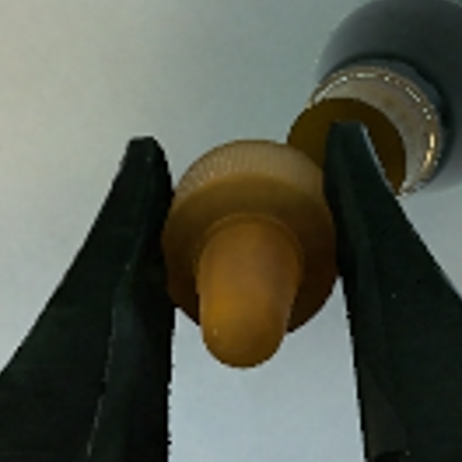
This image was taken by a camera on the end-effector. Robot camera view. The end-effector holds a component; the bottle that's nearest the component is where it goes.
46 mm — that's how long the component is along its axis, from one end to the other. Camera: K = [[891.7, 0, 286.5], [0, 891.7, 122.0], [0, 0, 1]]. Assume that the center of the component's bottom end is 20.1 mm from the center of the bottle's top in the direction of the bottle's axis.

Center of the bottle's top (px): [344, 159]
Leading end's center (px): [254, 218]
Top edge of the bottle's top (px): [345, 96]
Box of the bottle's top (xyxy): [284, 96, 407, 220]
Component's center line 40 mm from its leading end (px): [243, 322]
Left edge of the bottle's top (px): [284, 153]
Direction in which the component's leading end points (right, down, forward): [0.00, -0.26, 0.97]
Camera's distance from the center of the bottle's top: 17.7 cm
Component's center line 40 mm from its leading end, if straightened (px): [151, 308]
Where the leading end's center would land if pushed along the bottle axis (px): [290, 187]

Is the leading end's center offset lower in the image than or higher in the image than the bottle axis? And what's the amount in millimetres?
Lower, 7 mm

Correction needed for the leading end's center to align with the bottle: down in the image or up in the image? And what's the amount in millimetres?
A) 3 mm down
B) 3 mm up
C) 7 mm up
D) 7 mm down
C

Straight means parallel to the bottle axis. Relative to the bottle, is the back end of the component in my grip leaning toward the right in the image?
Yes

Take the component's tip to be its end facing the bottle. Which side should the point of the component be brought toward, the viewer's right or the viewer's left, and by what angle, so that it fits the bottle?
The viewer's right, 19.3°

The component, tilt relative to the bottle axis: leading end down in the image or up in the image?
Up

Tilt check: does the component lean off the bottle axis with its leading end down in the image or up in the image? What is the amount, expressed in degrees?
Up, 1.7°

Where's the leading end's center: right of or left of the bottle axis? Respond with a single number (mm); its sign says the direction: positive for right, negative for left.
-11
